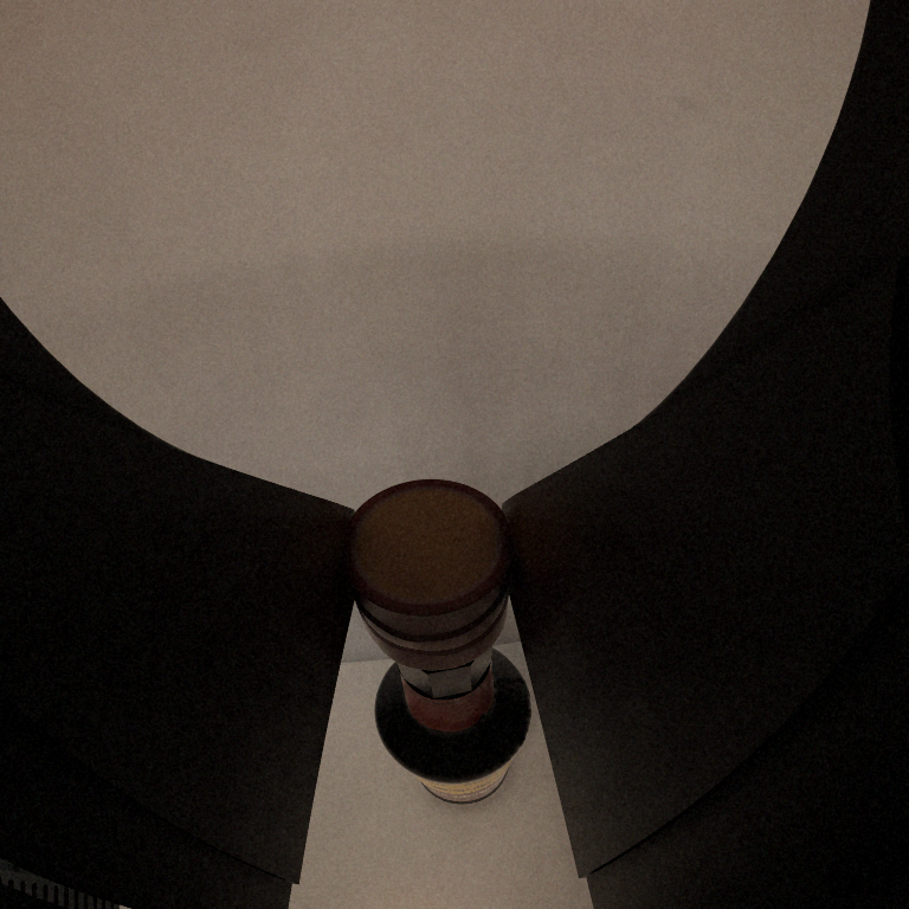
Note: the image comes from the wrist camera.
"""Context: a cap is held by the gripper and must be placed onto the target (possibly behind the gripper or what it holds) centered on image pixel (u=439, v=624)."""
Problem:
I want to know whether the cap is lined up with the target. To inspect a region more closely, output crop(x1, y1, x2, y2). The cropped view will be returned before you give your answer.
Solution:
crop(310, 480, 580, 750)
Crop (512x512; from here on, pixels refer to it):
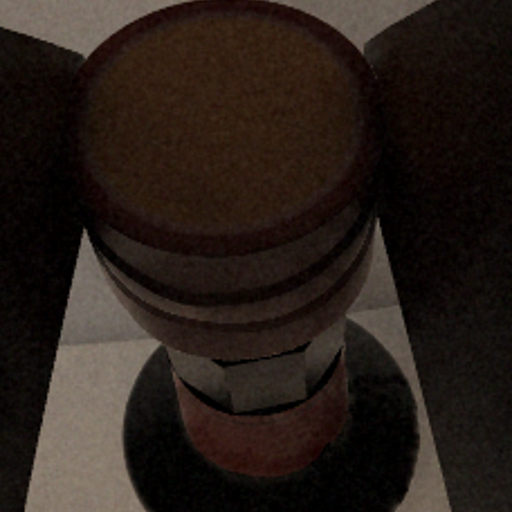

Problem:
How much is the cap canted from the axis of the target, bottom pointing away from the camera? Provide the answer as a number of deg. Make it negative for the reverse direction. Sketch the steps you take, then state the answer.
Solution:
If it were straight, the cap would be seen about 28° from end-on
It's seen about 31° from end-on
Its upper end leans 31 - 28 = 3° farther from the camera, so its bottom points closer to the camera
=> -3

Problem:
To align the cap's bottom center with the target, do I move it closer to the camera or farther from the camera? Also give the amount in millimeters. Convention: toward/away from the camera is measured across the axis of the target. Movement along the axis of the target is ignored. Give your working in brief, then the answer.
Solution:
Bottom at (236, 240), target at (244, 273)
Gap along the axis ≈ 14.4 mm
Pushed straight on, it lands at (245, 291)
Its miss has a component of 17.5 px closer to the camera
Scale that way ≈ 6.82 px/mm
Offset = 17.5 / 6.82 = 2.6 mm
=> 2.6 mm farther

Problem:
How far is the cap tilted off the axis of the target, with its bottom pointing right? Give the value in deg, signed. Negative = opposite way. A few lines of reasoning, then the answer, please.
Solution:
Bottom at (236, 240)
20 mm back along its center line: (222, 138)
If it were straight, that would be at (221, 146)
The difference has a component of 2.0 px right
At about 10.21 px/mm, that's 2.0 / 10.21 = 0.2 mm
Its upper end leans asin(0.2 / 20) = 1° that way, so its bottom points left
=> -1

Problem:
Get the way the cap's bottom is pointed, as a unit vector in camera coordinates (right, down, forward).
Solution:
[0.04, 0.76, 0.65]

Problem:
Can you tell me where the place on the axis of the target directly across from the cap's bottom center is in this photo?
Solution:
(236, 221)

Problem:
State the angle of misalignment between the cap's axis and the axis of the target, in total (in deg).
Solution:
3
